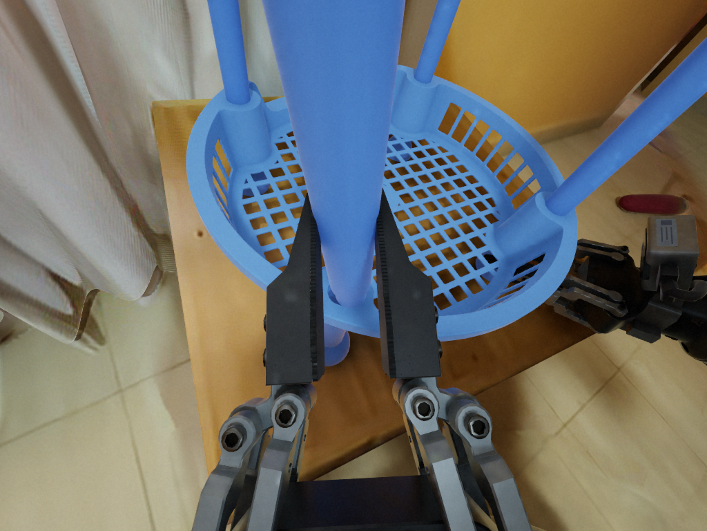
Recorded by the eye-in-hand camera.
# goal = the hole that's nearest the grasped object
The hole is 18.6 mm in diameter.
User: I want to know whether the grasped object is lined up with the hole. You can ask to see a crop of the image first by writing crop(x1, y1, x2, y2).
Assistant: crop(290, 220, 430, 360)
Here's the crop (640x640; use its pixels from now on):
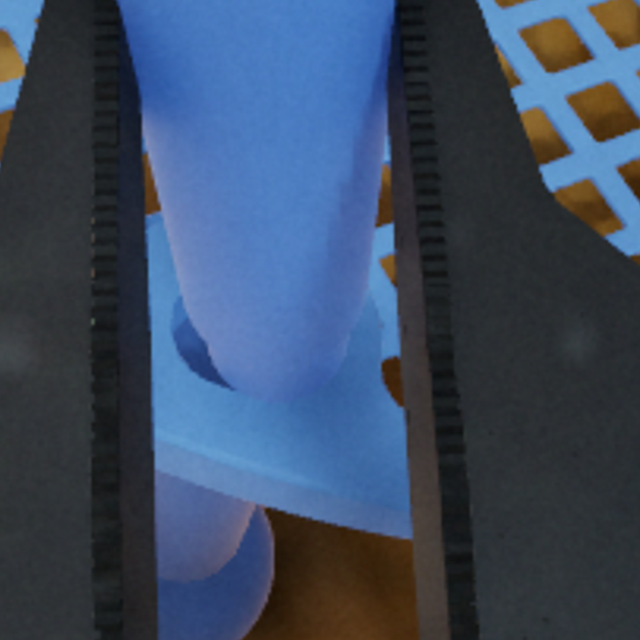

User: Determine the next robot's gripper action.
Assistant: Swing the grasped object's top 7° right and 11° farther from the camera, pivoting on its bottom. Move the grasped object 5 mm left and 4 mm farther from the camera. Then guide it straight in.
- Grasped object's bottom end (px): [277, 336]
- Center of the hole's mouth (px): [240, 326]
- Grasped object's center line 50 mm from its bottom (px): [268, 169]
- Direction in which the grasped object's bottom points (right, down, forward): [0.01, 0.40, 0.92]
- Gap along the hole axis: 9 mm
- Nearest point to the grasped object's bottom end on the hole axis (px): [249, 295]
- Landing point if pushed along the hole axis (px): [267, 365]
